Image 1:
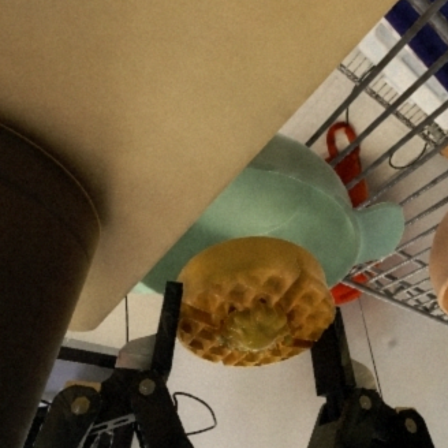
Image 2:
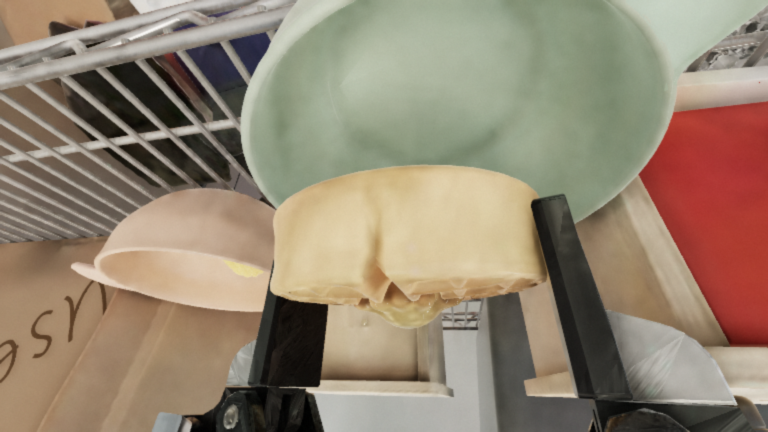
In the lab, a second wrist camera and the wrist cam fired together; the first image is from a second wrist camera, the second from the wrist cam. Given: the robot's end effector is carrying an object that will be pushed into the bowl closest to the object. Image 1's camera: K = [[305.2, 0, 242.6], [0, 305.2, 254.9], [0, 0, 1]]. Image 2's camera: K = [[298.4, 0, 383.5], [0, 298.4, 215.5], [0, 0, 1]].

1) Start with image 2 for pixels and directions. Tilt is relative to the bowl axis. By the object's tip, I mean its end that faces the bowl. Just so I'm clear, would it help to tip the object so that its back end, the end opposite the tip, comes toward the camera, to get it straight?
Yes
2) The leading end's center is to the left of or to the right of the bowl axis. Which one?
Left
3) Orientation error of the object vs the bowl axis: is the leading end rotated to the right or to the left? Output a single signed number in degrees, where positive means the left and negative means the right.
1.9
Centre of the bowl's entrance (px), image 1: (236, 261)
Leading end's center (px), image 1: (250, 290)
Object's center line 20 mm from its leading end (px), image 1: (255, 324)
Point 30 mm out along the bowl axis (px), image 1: (234, 316)
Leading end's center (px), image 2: (403, 218)
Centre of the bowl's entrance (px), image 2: (435, 186)
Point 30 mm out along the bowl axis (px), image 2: (442, 274)
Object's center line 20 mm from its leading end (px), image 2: (407, 285)
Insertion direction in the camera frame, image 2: [0.02, -0.85, 0.53]
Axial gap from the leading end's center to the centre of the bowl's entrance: 12.5 mm
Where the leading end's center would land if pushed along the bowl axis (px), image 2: (402, 185)
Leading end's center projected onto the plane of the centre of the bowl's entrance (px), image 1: (250, 269)
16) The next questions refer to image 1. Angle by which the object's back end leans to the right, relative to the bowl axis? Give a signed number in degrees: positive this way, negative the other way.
6.4
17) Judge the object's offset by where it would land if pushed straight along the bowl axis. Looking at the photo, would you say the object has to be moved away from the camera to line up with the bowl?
No
